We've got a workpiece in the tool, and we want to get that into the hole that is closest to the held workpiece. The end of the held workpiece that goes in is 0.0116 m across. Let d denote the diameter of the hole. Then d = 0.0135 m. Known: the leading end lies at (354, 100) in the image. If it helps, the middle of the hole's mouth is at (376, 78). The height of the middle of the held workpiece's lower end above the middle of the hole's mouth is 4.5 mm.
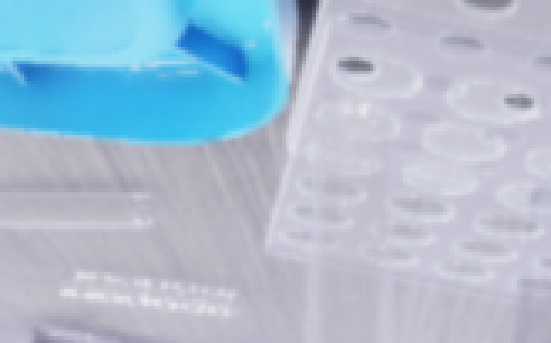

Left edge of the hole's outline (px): (332, 70)
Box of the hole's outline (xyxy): [333, 57, 420, 97]
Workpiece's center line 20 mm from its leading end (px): (352, 209)
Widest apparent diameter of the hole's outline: 88 px
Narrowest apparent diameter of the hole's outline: 37 px
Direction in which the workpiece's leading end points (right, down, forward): [0.02, -0.88, 0.47]
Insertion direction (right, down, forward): [0.17, -0.96, 0.22]
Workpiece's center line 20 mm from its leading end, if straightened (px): (332, 223)
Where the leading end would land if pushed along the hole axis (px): (359, 73)

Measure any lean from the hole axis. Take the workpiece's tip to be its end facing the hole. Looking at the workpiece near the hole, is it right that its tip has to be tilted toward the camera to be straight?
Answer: Yes

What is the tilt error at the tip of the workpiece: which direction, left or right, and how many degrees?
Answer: Left, 7°
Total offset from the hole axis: 2.8 mm
